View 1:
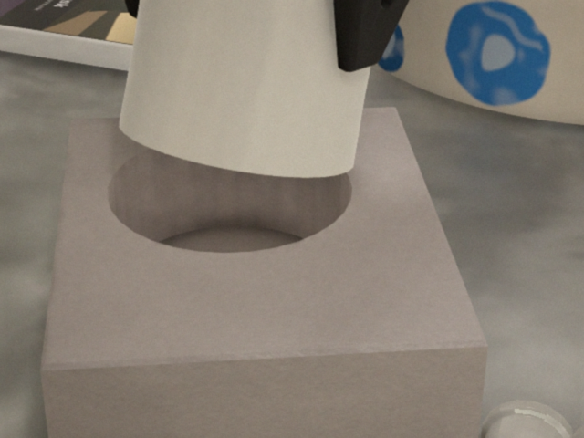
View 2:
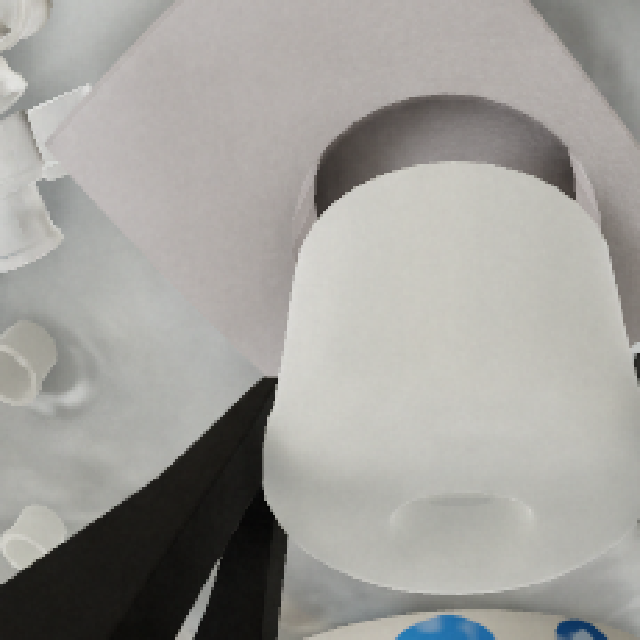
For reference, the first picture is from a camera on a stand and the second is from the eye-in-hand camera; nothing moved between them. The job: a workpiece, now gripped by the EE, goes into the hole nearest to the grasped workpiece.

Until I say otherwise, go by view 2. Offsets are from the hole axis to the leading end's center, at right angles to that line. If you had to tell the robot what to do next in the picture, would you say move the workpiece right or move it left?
I'd say move it left.
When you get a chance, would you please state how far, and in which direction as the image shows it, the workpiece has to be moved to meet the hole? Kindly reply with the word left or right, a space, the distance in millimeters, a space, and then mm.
left 1.0 mm
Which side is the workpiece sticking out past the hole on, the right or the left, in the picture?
right
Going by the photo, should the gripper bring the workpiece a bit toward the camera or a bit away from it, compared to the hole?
A bit toward the camera, 4.8 mm.
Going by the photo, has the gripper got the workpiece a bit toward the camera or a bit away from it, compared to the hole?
A bit away from the camera, 4.8 mm.
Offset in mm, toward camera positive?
-4.8 mm
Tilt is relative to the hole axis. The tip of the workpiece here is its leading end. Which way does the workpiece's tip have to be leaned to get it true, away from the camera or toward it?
Away
